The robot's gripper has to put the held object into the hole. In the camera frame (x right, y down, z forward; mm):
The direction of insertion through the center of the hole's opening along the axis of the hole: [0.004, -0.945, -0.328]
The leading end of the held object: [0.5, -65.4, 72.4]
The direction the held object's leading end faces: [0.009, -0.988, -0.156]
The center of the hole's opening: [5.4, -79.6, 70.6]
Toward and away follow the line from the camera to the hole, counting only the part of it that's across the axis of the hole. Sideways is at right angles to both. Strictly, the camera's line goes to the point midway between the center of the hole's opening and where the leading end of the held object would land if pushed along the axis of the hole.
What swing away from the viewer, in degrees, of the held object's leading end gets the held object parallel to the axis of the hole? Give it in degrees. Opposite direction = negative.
-10

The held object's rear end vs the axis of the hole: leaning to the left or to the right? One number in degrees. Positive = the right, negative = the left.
0

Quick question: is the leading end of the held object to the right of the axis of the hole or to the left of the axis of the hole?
Left

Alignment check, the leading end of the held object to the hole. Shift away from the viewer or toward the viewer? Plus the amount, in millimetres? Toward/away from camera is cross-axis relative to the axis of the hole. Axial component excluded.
Away, 3.1 mm
